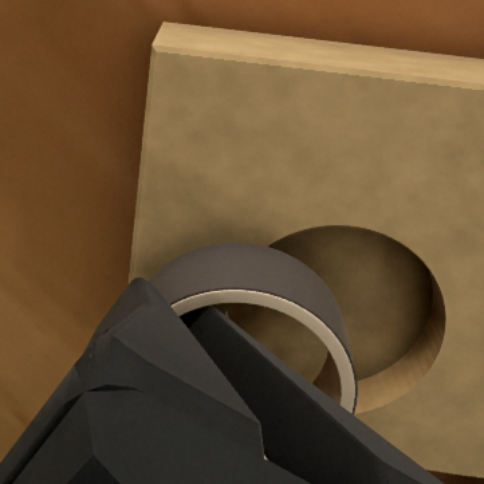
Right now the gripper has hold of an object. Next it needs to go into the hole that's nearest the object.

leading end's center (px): (236, 337)
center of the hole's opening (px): (334, 324)
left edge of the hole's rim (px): (226, 333)
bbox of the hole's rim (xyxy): [225, 225, 445, 415]
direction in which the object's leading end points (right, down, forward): [0.09, -0.32, 0.94]
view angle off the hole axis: 32.5 deg
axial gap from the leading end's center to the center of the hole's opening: 2 mm
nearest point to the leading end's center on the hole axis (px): (335, 329)
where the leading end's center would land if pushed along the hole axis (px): (236, 332)

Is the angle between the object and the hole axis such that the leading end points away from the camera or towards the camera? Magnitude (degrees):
towards, 1.2 deg
